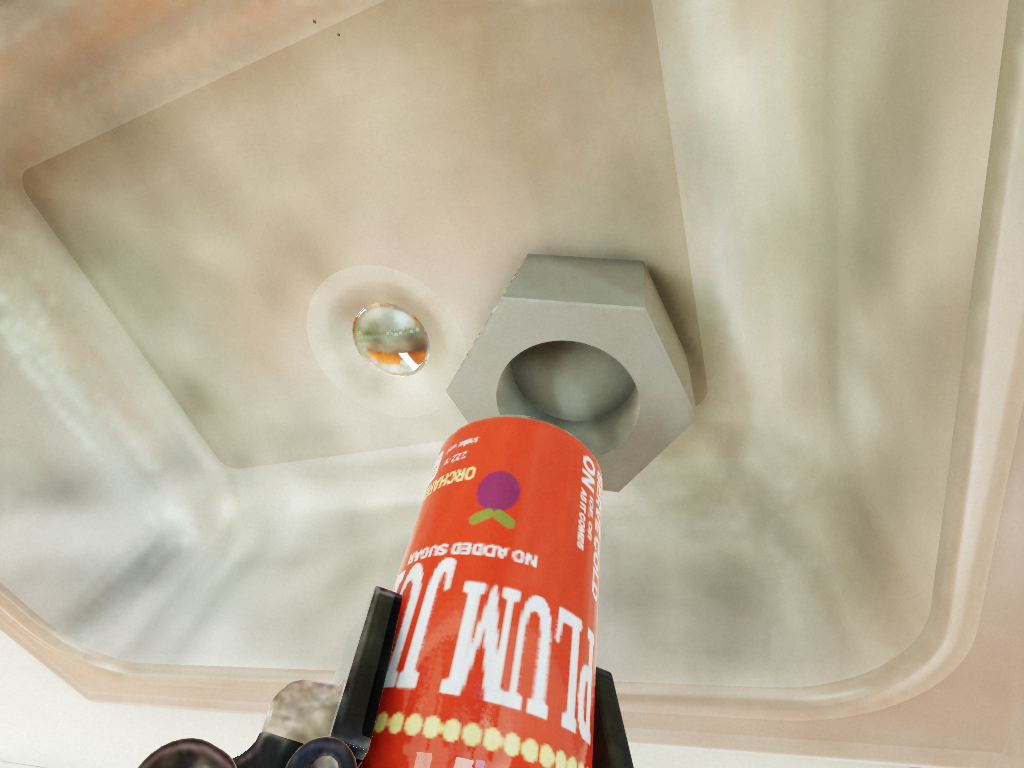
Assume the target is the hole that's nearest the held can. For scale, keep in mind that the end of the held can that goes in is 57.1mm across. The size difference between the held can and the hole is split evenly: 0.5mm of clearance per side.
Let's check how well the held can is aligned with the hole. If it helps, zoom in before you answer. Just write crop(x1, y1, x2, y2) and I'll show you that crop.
crop(280, 168, 880, 768)
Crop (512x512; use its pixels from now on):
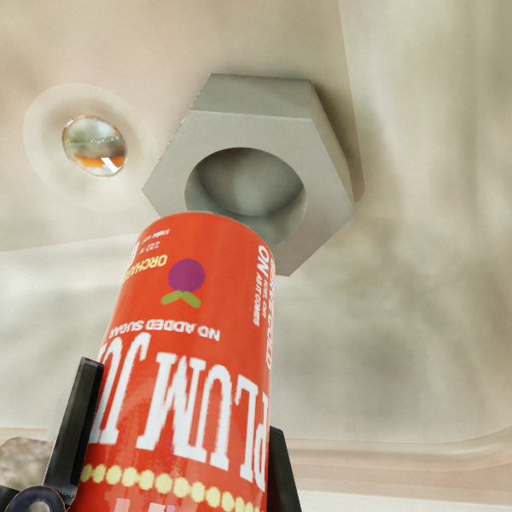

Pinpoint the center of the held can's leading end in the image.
(206, 249)

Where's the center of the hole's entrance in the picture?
(244, 201)

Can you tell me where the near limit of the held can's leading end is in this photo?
(215, 210)

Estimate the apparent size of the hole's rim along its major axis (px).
123

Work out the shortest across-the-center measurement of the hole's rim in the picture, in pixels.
100

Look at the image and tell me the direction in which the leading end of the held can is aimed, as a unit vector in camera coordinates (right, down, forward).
[0.16, -0.68, 0.72]

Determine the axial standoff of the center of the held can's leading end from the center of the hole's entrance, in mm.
35

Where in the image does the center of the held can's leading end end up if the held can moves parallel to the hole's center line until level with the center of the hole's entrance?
(219, 202)

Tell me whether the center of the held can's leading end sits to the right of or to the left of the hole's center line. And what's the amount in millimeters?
11 mm left

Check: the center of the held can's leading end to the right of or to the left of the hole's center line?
Left

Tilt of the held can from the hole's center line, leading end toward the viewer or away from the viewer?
Toward

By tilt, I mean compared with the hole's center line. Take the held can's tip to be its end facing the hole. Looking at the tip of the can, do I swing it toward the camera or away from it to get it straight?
Away

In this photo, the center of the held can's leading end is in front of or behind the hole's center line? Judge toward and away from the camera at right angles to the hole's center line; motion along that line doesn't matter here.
Behind

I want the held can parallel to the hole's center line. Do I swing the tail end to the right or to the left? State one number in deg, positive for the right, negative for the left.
-4

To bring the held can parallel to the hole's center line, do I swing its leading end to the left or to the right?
Right

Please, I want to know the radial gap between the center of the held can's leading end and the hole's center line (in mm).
12
